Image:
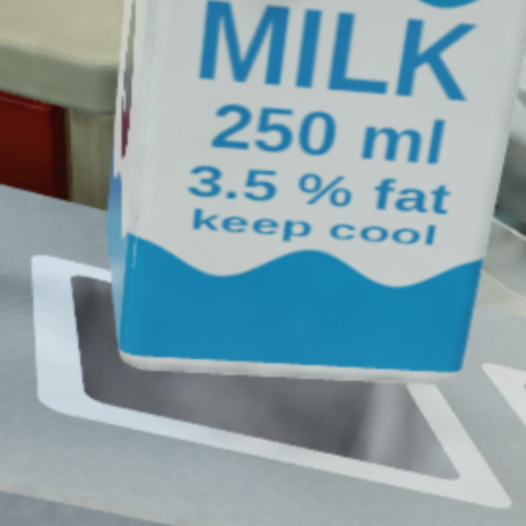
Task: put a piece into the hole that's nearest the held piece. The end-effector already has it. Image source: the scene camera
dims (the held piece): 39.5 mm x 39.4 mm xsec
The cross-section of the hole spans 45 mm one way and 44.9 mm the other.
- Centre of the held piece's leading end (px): [270, 314]
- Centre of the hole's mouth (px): [253, 370]
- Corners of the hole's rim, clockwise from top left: [69, 271], [382, 347], [466, 484], [84, 399]
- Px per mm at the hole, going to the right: 8.1
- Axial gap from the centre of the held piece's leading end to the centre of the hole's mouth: 7.4 mm
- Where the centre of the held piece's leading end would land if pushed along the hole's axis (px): [252, 369]
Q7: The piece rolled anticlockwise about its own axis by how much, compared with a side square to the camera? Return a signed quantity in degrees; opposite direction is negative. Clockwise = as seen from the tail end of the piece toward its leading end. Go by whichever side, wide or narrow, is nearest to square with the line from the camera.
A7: 10.5
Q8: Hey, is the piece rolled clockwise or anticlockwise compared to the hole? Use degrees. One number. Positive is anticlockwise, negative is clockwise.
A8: -0.4
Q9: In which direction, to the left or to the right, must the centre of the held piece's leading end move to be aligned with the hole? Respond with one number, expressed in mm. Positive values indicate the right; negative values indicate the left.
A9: 0.1
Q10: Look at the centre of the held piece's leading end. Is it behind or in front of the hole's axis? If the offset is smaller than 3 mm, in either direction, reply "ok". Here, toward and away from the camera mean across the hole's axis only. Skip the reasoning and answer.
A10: ok
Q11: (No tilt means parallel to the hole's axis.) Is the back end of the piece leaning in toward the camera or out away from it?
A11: toward
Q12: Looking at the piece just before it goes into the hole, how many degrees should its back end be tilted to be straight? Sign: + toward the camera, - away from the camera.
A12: -7.1°
